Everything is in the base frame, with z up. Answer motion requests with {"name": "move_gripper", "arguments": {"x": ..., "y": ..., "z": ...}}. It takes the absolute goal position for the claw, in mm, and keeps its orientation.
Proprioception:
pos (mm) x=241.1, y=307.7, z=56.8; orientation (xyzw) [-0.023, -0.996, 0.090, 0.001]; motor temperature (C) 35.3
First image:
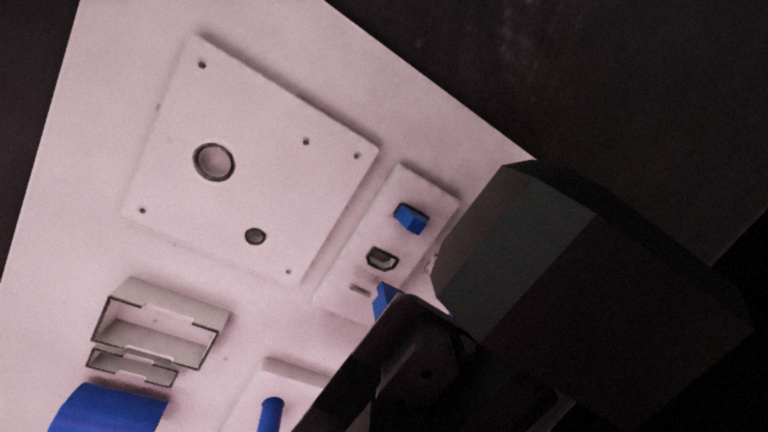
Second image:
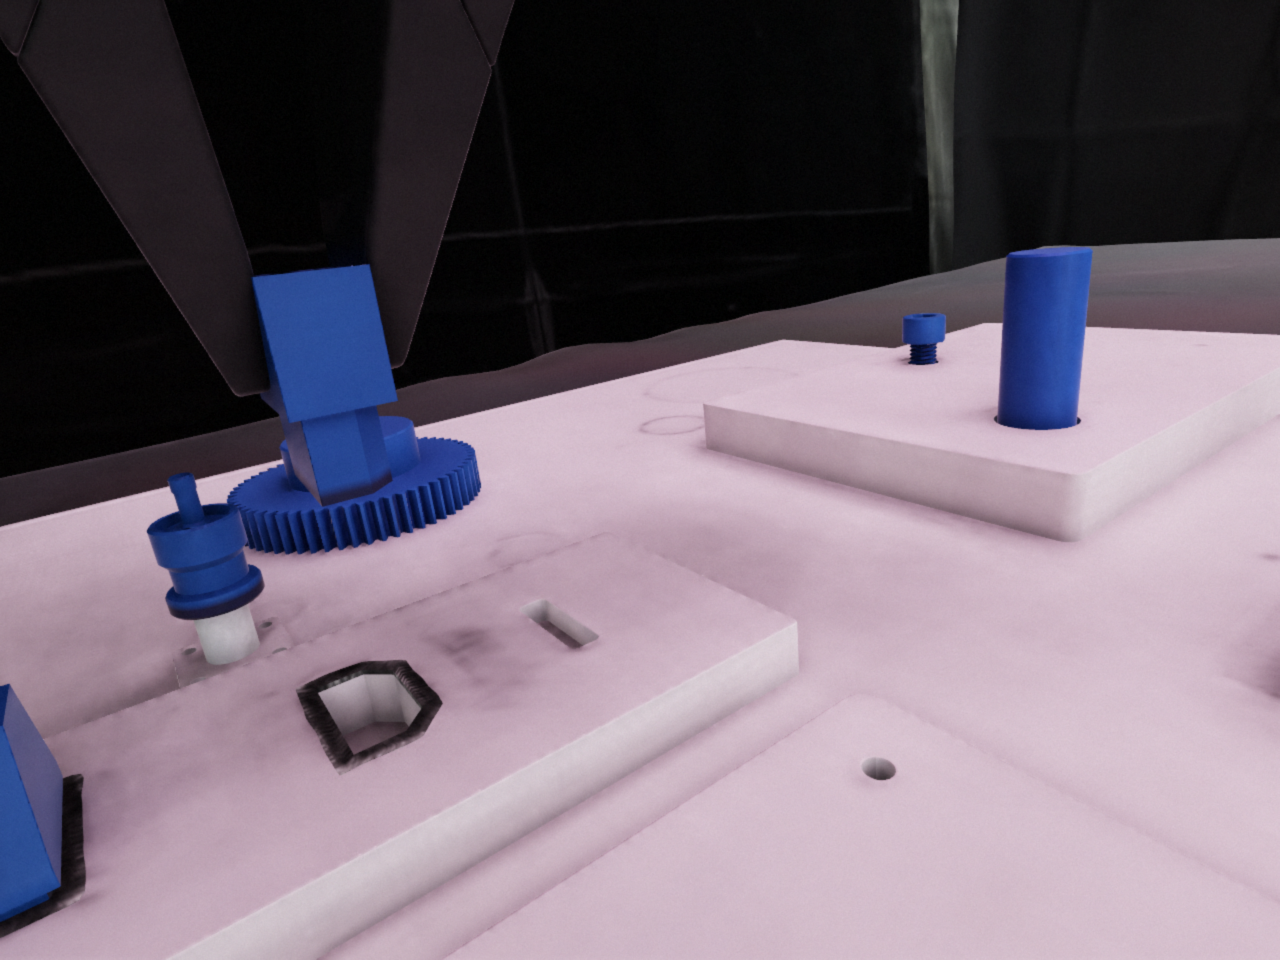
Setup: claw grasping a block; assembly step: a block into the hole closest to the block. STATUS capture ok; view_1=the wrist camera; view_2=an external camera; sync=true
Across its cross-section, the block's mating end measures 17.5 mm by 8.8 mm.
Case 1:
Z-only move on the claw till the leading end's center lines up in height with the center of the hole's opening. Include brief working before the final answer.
Now at x=241.1, y=307.7, z=56.8
Move by x=0.0, y=0.0, z=-28.9
x: 241.1 + 0.0 = 241.1
y: 307.7 + 0.0 = 307.7
z: 56.8 - 28.9 = 27.9
Answer: {"name": "move_gripper", "arguments": {"x": 241.1, "y": 307.7, "z": 27.9}}
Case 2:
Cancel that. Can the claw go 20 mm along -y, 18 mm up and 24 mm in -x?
{"name": "move_gripper", "arguments": {"x": 217.1, "y": 287.7, "z": 74.8}}
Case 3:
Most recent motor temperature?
35.3 C
